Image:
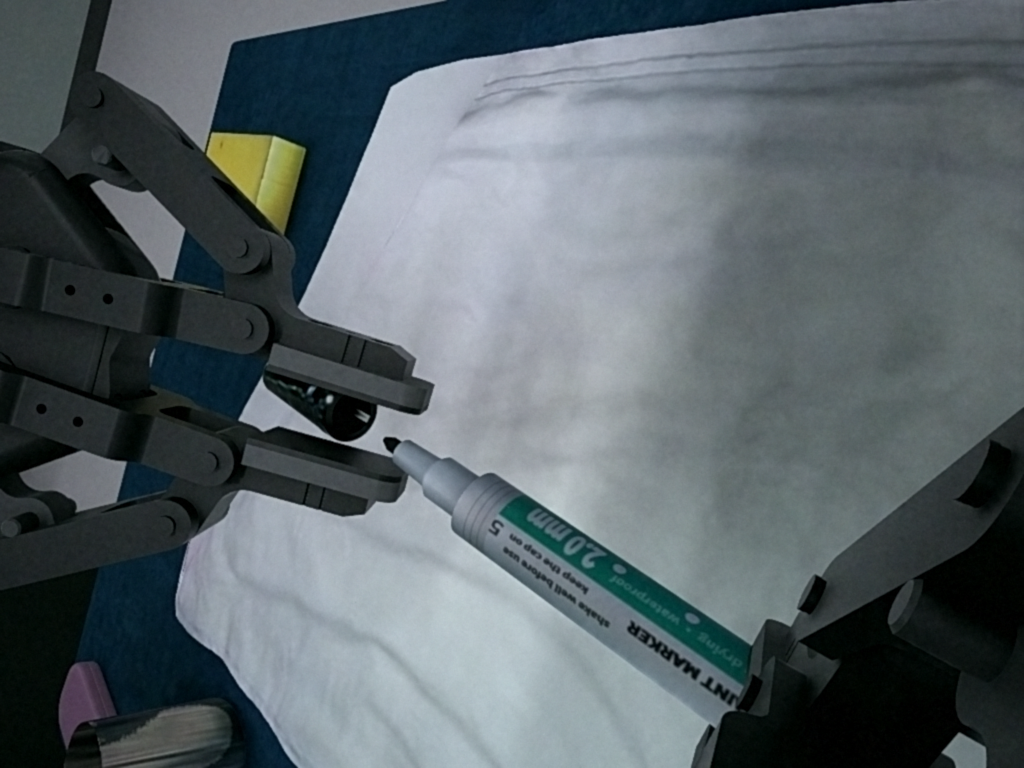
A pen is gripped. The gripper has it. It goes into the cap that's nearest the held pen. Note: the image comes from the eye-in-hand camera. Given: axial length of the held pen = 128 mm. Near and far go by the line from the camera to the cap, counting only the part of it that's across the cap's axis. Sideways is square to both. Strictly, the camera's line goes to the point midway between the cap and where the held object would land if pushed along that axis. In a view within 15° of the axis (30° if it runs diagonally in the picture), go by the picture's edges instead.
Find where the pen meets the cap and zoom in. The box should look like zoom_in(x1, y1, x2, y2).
zoom_in(250, 370, 470, 590)
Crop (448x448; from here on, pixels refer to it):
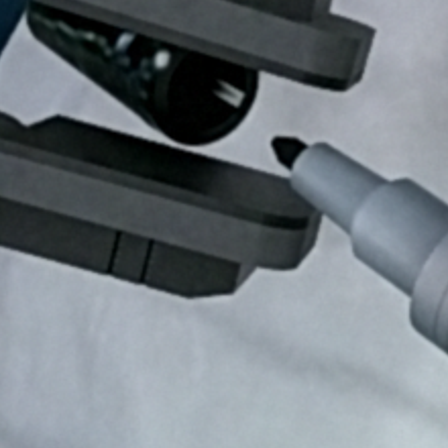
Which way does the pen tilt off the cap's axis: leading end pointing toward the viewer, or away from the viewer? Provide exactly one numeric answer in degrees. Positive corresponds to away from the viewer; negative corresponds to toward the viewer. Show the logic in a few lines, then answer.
Leading end at (274, 140)
20 mm back along its center line: (388, 221)
If it were straight, that would be at (369, 194)
The difference has a component of 35.3 px away from the viewer
At about 6.38 px/mm, that's 35.3 / 6.38 = 5.5 mm
Its rear end leans asin(5.5 / 20) = 16° that way, so its leading end points toward the viewer
=> -16
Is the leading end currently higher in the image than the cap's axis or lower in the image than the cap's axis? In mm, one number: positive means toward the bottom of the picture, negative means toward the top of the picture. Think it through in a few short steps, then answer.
Leading end at (274, 140), cap at (207, 88)
Gap along the axis ≈ 18.1 mm
Pushed straight in, it lands at (200, 99)
Its miss has a component of 13.1 px toward the bottom of the picture
Scale that way ≈ 7.69 px/mm
Offset = 13.1 / 7.69 = 1.7 mm
=> 1.7
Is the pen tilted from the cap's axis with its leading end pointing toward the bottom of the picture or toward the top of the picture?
up
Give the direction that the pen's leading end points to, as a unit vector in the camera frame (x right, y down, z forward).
[-0.75, -0.44, 0.50]
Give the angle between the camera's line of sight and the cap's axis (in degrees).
35°
